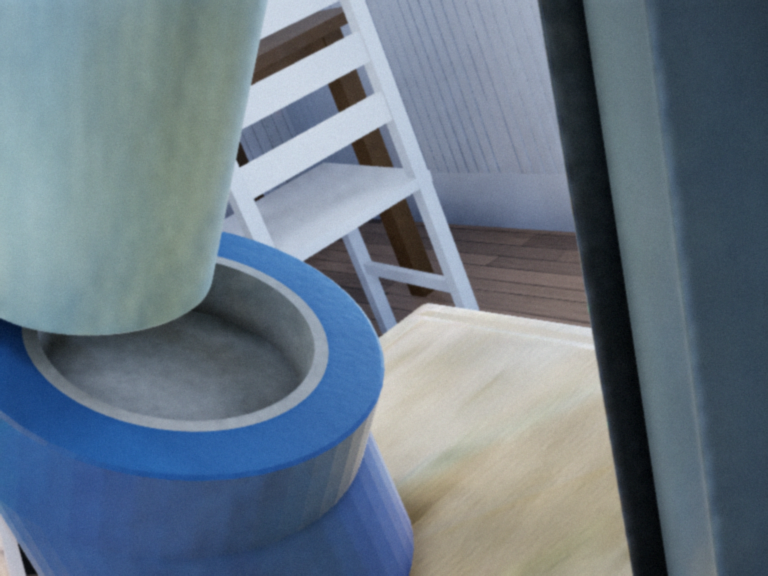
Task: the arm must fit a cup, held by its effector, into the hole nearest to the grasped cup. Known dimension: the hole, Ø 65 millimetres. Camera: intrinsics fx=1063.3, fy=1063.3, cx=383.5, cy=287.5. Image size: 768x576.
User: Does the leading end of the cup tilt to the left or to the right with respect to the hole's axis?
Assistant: Right
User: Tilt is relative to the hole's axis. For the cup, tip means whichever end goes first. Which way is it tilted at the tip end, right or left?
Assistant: right
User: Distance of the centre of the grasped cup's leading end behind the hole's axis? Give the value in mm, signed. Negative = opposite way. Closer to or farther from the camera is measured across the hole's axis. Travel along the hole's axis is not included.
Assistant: 7.8
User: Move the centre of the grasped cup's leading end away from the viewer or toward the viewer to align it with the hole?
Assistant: Toward
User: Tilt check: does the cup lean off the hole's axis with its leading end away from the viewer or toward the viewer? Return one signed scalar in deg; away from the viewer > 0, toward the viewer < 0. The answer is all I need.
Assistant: -7
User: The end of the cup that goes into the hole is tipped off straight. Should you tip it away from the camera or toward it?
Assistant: away
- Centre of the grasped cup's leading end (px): (92, 279)
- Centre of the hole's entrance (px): (180, 329)
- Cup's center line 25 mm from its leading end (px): (92, 180)
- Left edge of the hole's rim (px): (38, 315)
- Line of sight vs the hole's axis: 54 degrees
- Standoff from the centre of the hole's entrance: 6.5 mm
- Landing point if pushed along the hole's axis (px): (90, 301)
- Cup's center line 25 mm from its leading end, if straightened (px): (100, 187)
